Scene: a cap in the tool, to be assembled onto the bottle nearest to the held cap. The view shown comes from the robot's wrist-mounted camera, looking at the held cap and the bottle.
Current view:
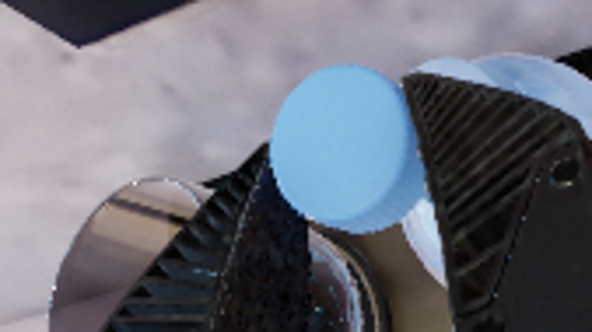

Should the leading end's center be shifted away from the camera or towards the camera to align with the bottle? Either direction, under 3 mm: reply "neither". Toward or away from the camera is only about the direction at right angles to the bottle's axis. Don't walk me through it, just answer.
towards
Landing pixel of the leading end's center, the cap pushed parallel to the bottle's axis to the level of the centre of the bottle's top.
(380, 163)
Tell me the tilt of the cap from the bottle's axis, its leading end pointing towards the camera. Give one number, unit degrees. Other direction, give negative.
-10
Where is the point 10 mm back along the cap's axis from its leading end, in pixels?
(345, 143)
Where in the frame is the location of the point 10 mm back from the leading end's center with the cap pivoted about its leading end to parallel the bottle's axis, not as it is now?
(340, 136)
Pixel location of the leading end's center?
(365, 153)
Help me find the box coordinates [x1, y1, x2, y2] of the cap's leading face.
[300, 79, 435, 233]
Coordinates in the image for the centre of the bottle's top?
(439, 114)
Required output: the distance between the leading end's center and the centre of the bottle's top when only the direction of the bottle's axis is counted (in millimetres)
6 mm
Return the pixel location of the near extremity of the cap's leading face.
(422, 197)
